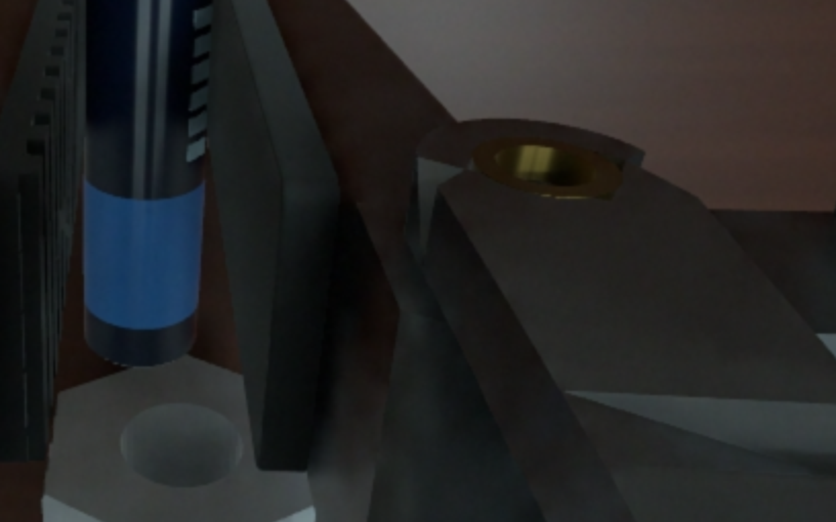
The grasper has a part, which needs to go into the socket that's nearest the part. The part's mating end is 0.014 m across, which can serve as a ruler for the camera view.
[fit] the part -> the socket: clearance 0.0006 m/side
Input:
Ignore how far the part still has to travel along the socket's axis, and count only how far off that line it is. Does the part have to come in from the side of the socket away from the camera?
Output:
Yes

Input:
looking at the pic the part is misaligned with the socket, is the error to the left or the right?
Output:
to the left

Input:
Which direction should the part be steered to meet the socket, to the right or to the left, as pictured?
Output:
It should be steered to the right.
